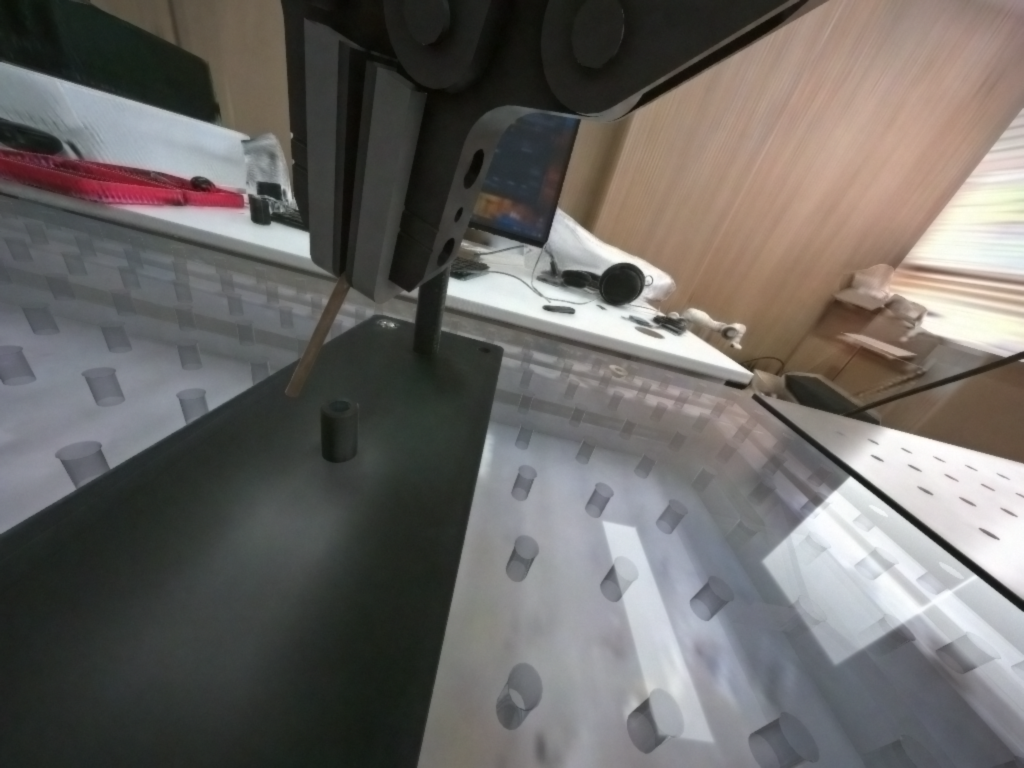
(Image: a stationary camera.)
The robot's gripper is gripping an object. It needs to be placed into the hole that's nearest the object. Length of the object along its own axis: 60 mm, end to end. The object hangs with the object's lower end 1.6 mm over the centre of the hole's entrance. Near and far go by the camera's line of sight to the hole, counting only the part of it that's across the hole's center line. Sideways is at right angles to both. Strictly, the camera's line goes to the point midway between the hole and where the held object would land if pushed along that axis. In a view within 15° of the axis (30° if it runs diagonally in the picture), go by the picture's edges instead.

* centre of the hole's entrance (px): (340,406)
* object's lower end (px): (291,394)
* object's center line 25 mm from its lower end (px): (338,295)
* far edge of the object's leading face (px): (291,391)
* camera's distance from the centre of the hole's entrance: 8.3 cm
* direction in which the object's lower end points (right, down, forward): [-0.53, 0.83, 0.19]
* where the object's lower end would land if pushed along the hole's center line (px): (291,400)
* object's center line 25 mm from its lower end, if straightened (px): (281,281)
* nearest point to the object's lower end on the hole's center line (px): (340,400)
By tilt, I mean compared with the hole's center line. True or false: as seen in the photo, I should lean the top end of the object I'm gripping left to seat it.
True
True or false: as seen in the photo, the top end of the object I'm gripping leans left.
False
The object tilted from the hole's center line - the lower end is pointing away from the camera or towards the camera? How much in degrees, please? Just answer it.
towards, 2.7°
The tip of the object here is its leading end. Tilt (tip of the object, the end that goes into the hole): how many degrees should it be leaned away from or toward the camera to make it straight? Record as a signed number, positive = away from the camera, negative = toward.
2.7°
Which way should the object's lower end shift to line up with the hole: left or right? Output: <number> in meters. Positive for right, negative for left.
0.0093
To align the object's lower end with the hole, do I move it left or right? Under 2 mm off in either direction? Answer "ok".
right
